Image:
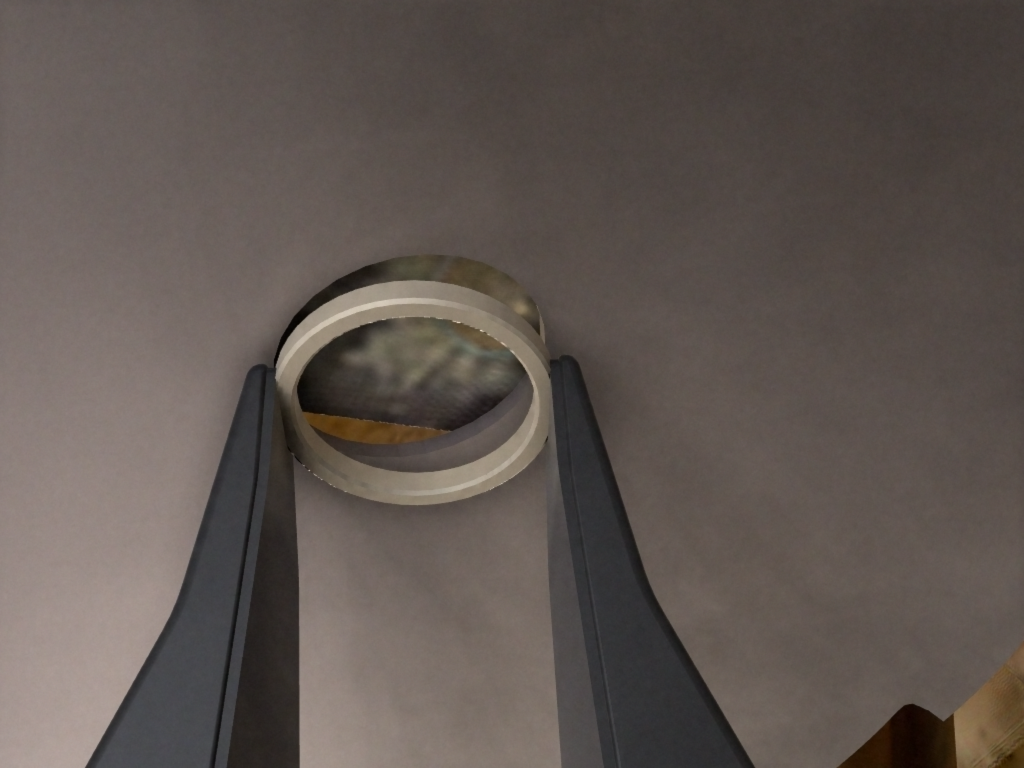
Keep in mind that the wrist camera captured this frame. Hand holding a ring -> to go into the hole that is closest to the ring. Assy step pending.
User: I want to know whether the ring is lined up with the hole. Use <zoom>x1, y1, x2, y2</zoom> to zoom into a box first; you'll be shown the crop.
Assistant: <zoom>200, 90, 680, 570</zoom>
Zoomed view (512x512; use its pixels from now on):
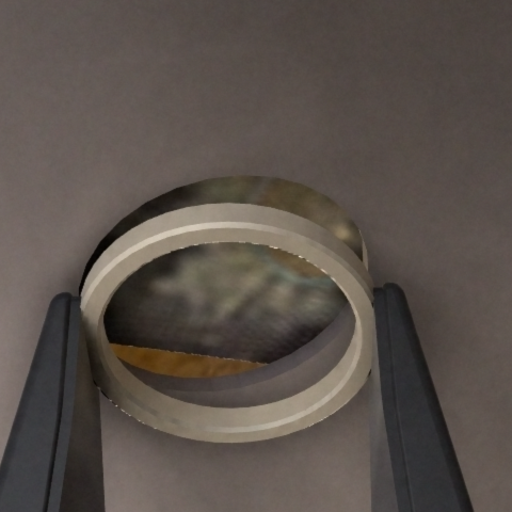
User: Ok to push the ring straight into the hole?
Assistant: No. Tilt the ring's rear end 10.3° right and 4.0° farther from the camera, pivoting on its leading end. Then push it straight in.
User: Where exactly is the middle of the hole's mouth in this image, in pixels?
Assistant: (226, 291)
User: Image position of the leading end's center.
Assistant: (230, 320)
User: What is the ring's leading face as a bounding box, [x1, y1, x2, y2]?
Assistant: [79, 202, 379, 421]
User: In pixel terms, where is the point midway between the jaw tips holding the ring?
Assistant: (237, 320)
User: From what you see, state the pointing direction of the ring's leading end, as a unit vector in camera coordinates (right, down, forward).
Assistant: [-0.05, -0.68, 0.74]
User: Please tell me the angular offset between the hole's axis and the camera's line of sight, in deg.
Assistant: 44.5°
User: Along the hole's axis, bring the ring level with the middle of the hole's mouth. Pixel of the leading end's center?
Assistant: (222, 290)
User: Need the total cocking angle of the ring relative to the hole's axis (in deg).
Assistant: 11.0°
